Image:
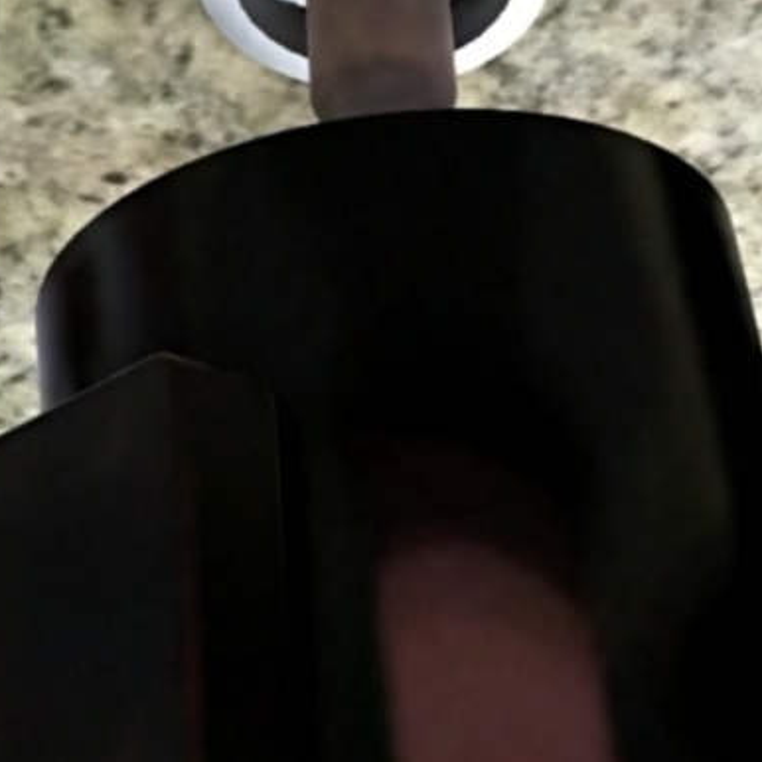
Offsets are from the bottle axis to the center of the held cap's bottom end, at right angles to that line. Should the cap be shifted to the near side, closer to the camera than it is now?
No
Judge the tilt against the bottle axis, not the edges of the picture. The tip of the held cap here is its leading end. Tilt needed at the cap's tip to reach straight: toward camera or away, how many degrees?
Away, 4°
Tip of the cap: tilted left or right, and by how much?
Left by 4°
